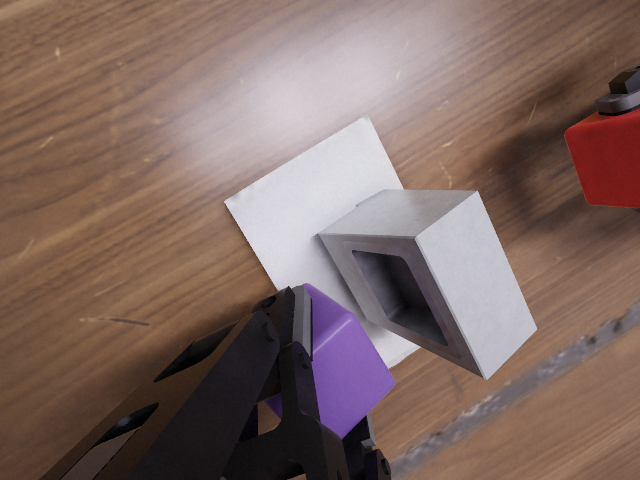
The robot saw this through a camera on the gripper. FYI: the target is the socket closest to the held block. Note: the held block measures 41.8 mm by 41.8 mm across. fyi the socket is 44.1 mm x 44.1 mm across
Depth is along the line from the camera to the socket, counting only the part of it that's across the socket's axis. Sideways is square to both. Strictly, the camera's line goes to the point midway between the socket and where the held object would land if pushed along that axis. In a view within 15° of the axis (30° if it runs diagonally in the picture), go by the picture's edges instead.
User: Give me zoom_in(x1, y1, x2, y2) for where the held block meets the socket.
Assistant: zoom_in(260, 200, 520, 460)
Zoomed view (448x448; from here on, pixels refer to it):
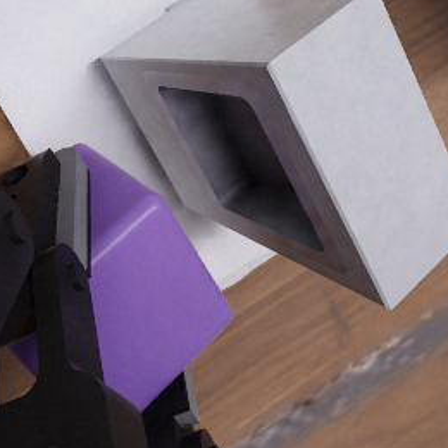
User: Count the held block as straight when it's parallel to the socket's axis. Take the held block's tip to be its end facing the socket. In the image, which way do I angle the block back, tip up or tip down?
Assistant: Tip down
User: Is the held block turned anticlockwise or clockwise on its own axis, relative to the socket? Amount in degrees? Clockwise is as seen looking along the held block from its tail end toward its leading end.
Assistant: clockwise, 10°
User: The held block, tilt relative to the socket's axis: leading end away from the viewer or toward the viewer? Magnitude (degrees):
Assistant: toward, 3°
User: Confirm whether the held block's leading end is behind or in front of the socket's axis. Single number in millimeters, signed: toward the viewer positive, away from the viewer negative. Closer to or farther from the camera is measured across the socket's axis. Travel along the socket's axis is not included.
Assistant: -0.3
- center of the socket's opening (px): [232, 161]
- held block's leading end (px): [155, 220]
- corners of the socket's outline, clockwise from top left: [155, 85], [247, 97], [328, 255], [222, 207]
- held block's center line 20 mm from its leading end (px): [93, 276]
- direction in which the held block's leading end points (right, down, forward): [0.76, -0.59, 0.27]
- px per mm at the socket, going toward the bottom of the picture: 4.0
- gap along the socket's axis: 25.8 mm
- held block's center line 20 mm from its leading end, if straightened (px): [90, 271]
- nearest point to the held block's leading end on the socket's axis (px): [156, 222]
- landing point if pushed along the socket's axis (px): [231, 160]
